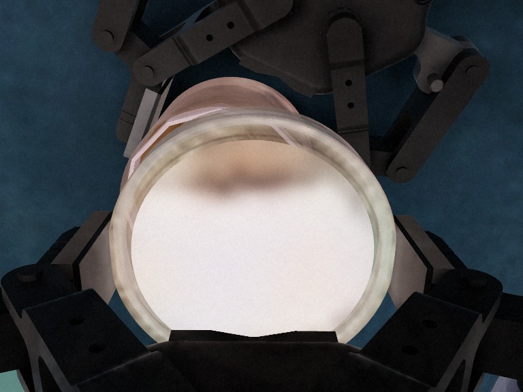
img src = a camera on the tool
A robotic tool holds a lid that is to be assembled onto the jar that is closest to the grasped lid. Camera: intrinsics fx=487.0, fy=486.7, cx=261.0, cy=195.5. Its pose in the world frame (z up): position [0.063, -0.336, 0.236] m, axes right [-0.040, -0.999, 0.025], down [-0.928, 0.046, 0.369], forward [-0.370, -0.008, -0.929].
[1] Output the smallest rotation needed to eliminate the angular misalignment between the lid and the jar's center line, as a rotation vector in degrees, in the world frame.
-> [0, -1, 0]
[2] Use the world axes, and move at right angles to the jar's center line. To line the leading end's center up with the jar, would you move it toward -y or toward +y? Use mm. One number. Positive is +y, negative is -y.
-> 12.9
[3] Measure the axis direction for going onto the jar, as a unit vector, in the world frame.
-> [0.00, 0.00, -1.00]
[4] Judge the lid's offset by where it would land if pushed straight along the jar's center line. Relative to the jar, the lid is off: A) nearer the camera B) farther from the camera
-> A
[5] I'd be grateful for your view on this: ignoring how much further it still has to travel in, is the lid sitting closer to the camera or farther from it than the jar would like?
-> closer
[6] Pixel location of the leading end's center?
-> [253, 237]
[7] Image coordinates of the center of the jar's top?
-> [219, 207]
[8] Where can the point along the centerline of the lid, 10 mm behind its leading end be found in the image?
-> [253, 251]
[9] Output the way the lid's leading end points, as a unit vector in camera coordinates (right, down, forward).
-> [-0.02, -0.35, 0.94]
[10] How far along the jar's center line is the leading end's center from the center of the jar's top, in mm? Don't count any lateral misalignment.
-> 34.2 mm
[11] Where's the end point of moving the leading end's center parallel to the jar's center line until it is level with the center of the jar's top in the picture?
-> [252, 197]
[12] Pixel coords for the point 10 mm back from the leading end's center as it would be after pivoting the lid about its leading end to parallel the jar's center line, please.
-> [253, 252]
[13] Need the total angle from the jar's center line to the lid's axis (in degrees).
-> 1°
